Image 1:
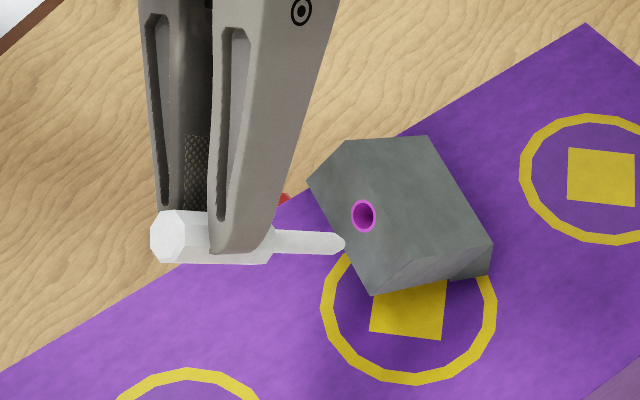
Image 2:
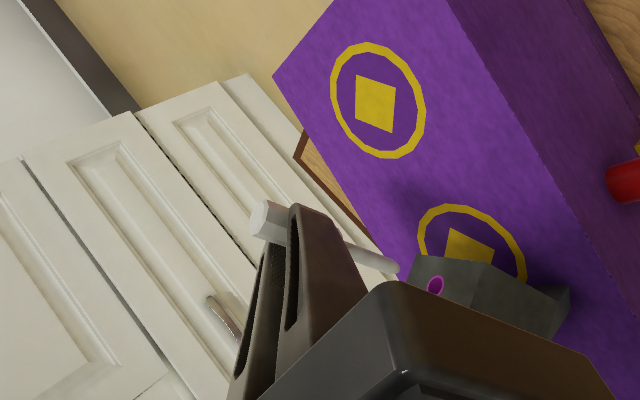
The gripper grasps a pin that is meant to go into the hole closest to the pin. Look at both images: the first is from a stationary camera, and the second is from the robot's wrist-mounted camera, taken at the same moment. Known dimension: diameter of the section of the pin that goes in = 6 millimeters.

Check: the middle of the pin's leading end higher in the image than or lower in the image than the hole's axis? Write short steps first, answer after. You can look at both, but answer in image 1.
Leading end at (341, 244), hole at (363, 216)
Gap along the axis ≈ 13.8 mm
Pushed straight in, it lands at (374, 238)
Its miss has a component of 24.0 px down in the image
Scale that way ≈ 3.53 px/mm
Offset = 24.0 / 3.53 = 6.8 mm
=> Lower
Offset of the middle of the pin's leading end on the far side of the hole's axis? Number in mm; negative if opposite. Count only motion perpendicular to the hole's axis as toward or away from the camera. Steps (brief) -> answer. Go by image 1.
Image 1: leading end at (341, 244), hole at (363, 216)
Image 2: leading end at (397, 269), hole at (435, 286)
Let g be the gap along the axis, d the offset away from image 1's camera, and s the offset downward in image 1
s ≈ 6.8 mm
In image 1 it looks 7.0 mm out along the axis: 0.66 g + 0.75 d - 0.01 s = 7.0
In image 2 it looks 15.4 mm out along the axis: 0.79 g - 0.19 d + 0.59 s = 15.4
Solving: g = 13.8 mm, d = -2.7 mm
=> -2.7
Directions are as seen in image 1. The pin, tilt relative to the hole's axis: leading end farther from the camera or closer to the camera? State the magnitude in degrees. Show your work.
If it were straight, the pin would be seen about 42° from end-on
It's seen about 40° from end-on
Its back end leans 42 - 40 = 2° closer to the camera, so its leading end points farther from the camera
=> 2° farther
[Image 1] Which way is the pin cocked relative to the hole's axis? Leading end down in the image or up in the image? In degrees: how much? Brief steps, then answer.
Leading end at (341, 244)
50 mm back along its center line: (205, 238)
If it were straight, that would be at (202, 267)
The difference has a component of 28.1 px up in the image
At about 4.18 px/mm, that's 28.1 / 4.18 = 6.7 mm
Its back end leans asin(6.7 / 50) = 8° that way, so its leading end points down in the image
=> 8° down
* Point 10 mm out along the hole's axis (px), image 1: (339, 219)
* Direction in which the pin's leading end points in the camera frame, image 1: [0.66, 0.06, 0.75]
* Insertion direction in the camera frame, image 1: [0.68, -0.08, 0.73]
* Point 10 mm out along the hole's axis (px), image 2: (415, 276)
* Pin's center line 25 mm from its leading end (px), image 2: (347, 250)
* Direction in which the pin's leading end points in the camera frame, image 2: [0.82, 0.35, 0.46]
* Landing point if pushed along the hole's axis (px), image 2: (424, 282)
